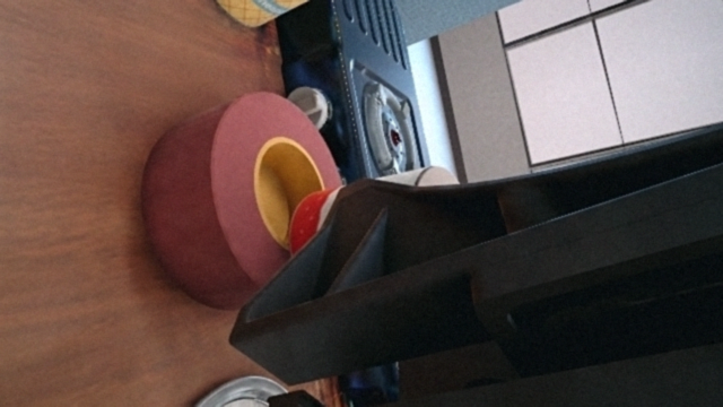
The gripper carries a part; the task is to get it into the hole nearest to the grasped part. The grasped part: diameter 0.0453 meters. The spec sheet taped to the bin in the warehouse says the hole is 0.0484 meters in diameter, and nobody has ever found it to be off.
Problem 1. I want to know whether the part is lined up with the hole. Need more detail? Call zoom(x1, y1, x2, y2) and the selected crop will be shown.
zoom(110, 60, 430, 380)
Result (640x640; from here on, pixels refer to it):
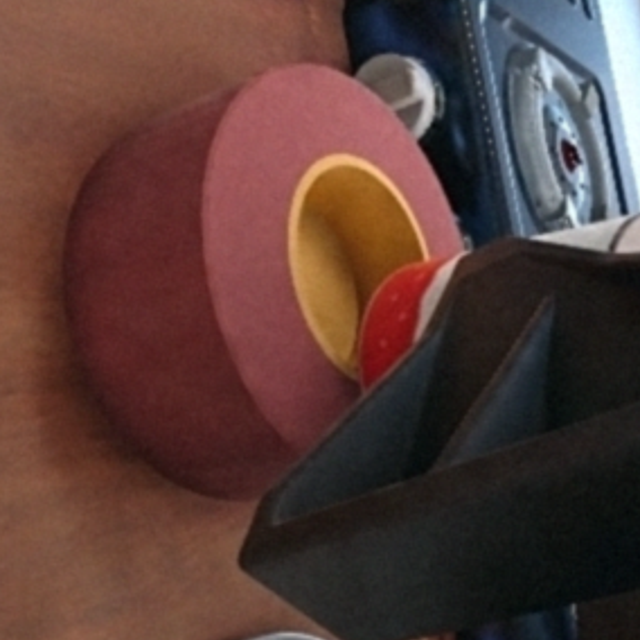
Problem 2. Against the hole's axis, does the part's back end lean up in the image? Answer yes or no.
no
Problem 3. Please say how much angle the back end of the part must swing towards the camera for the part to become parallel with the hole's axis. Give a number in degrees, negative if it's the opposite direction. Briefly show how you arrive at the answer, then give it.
If it were straight, the part would be seen about 59° from end-on
It's seen about 45° from end-on
Its back end leans 59 - 45 = 14° closer to the camera, so its leading end points farther from the camera
Final answer: -14
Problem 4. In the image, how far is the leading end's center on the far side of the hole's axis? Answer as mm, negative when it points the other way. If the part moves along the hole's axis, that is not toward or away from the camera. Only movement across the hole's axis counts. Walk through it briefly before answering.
Leading end at x=432, y=361, hole at x=371, y=270
Gap along the axis ≈ 6.4 mm
Pushed straight in, it lands at x=408, y=365
Its miss has a component of 16.3 px farther from the camera
Scale that way ≈ 2.45 px/mm
Offset = 16.3 / 2.45 = 6.7 mm
Final answer: 6.7
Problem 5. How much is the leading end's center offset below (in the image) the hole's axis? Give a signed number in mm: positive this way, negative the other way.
23.1
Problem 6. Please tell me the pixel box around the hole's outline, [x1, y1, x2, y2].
[297, 164, 429, 377]
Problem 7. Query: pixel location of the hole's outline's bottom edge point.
x=394, y=375
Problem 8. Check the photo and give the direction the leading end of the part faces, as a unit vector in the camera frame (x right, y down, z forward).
[-0.77, 0.14, 0.63]
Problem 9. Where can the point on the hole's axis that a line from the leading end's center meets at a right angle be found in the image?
x=394, y=264
